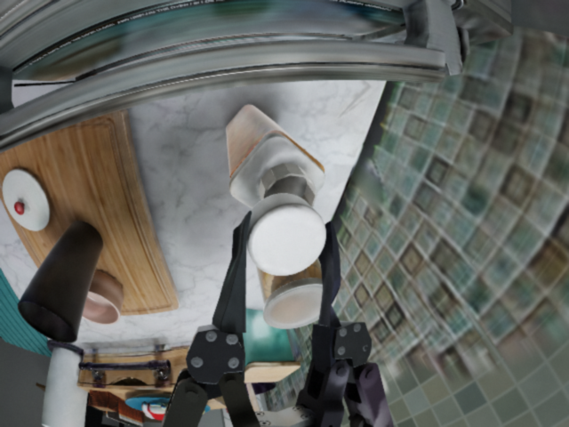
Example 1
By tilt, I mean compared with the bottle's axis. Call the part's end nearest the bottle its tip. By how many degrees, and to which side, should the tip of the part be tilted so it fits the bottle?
5° to the right
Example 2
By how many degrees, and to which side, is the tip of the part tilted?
5° to the left
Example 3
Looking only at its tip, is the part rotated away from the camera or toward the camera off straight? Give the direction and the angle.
Away from the camera, 11°
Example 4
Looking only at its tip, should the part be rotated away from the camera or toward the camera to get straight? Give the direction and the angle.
Toward the camera, 11°
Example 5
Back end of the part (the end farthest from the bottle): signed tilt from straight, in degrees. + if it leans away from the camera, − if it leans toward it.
-11°
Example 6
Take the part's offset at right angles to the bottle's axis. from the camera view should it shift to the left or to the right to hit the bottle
to the right
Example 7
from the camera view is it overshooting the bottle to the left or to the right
to the left
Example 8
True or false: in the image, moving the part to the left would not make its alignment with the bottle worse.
False
